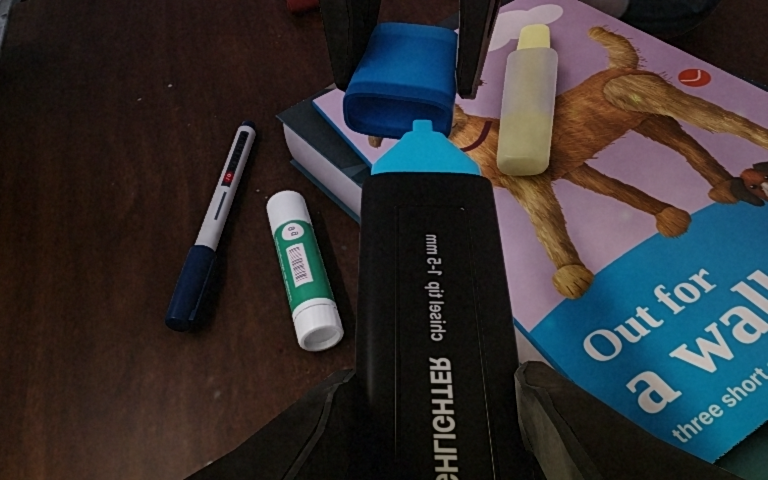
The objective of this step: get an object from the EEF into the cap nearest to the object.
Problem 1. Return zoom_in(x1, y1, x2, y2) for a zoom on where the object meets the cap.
zoom_in(310, 30, 550, 270)
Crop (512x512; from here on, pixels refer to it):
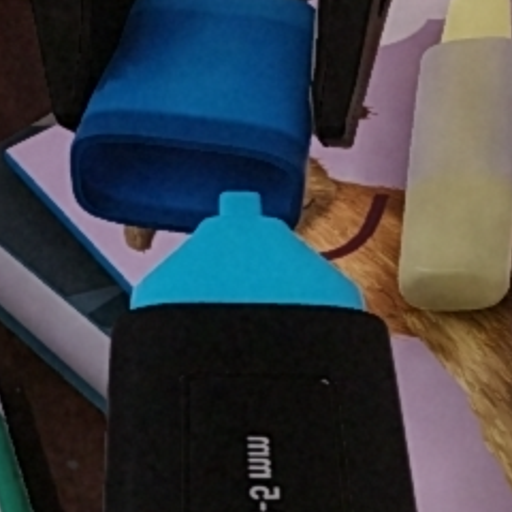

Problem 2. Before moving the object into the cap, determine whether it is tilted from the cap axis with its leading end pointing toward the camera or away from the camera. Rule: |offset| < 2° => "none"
away

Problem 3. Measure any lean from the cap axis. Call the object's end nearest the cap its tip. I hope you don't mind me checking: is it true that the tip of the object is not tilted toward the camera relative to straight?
Yes

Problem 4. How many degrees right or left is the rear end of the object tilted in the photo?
9.4° right.

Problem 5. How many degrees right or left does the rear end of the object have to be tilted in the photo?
9.4° left.

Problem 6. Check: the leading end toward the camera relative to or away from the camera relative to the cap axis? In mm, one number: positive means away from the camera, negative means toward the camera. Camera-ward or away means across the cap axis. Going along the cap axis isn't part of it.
-2

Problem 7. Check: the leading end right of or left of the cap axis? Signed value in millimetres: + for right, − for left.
6

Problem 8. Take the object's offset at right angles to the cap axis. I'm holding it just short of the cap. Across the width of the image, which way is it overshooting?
To the right.
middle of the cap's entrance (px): (184, 188)
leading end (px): (239, 196)
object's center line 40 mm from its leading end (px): (254, 468)
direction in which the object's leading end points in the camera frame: [0.01, -0.75, 0.66]
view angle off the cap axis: 40.9°
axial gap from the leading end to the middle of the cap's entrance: 1 mm
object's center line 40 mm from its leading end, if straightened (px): (176, 478)
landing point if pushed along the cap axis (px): (241, 189)
